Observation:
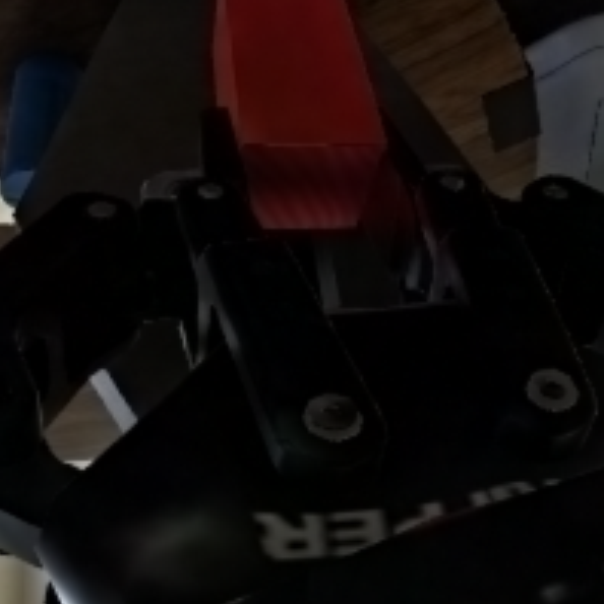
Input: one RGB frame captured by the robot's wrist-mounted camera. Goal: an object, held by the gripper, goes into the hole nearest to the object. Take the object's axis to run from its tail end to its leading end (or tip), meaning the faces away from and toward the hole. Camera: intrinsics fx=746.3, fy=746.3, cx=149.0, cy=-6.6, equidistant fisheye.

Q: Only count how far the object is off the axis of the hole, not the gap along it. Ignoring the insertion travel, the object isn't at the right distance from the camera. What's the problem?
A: It's too far from the camera.
